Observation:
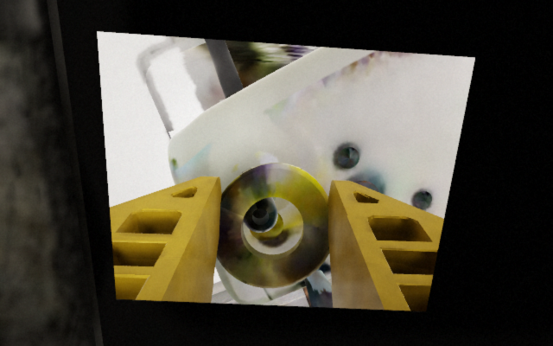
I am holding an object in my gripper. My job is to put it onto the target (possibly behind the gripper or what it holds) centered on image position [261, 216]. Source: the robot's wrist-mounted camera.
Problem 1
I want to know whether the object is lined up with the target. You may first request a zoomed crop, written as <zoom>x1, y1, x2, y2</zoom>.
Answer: <zoom>160, 120, 380, 340</zoom>
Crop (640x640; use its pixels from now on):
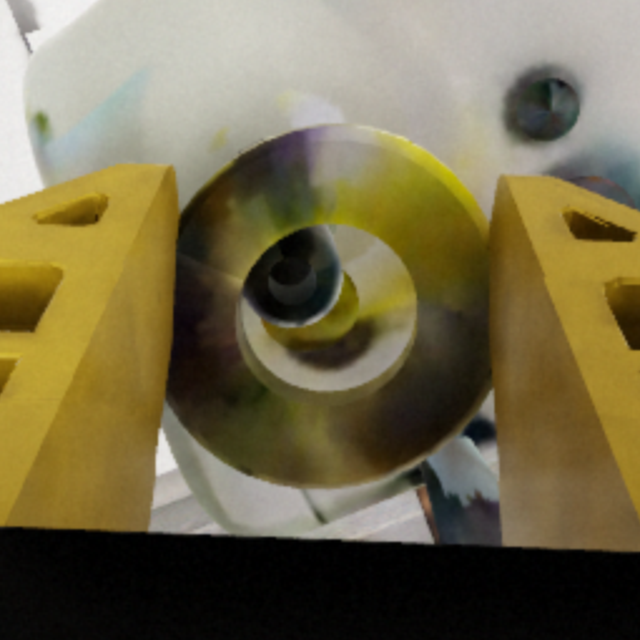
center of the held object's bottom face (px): [325, 301]
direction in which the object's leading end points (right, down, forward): [0.01, -0.11, 0.99]
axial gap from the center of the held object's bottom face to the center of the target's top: 7.6 mm
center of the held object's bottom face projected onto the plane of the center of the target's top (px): [317, 275]
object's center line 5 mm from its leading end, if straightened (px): [330, 320]

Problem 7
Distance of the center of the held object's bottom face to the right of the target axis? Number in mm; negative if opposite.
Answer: 2.6

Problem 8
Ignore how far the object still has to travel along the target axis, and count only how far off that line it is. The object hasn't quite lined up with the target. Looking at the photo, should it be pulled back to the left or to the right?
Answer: It should be pulled back to the left.

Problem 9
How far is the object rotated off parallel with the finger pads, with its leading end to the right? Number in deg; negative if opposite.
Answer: 0.3

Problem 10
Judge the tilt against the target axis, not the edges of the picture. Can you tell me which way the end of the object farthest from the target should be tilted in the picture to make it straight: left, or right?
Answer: Right

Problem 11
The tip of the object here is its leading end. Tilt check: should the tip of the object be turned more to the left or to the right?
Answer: left

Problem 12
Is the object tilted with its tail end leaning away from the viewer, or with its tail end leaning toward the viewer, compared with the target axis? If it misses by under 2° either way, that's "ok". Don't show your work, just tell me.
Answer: toward

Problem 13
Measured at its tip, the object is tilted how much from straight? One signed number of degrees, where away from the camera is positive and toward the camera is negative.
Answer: +9.4°
